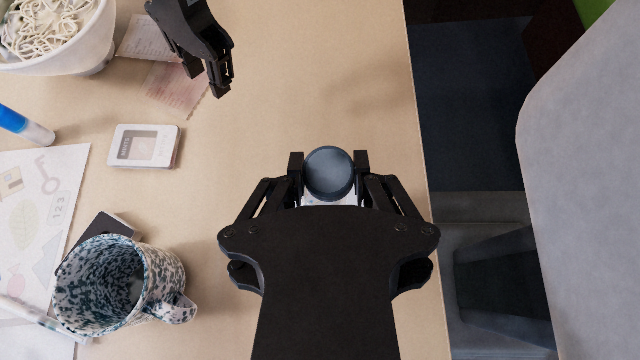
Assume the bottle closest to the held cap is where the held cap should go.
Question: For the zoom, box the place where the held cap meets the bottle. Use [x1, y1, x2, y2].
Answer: [280, 130, 380, 230]
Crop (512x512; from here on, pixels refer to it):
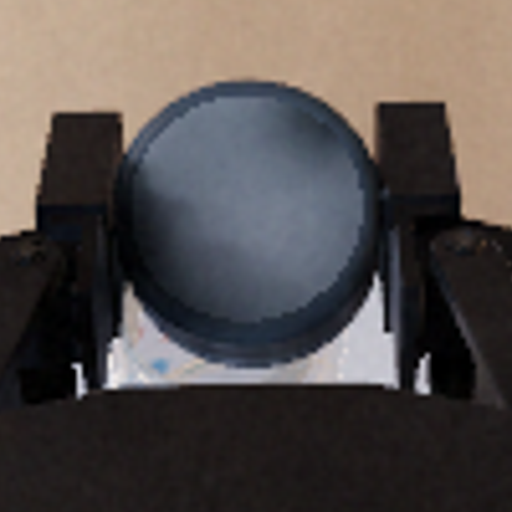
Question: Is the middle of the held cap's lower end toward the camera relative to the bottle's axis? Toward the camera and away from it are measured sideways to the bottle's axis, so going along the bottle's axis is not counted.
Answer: No
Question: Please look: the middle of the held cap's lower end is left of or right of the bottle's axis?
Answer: Right
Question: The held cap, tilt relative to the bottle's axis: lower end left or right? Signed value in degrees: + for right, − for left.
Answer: 1
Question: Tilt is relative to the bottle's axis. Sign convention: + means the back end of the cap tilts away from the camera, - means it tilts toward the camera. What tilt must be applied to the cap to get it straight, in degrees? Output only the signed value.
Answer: +6
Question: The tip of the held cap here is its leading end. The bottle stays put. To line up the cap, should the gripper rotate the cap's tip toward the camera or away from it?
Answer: Rotate the tip 6° toward the camera.
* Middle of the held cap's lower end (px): [252, 241]
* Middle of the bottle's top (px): [214, 301]
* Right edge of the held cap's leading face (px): [379, 221]
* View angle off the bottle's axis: 17 deg
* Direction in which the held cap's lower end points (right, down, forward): [0.07, 0.21, 0.98]
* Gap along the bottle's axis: 6.2 mm
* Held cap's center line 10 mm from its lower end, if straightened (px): [248, 213]
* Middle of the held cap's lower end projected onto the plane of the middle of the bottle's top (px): [253, 258]
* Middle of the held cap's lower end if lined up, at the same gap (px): [211, 286]
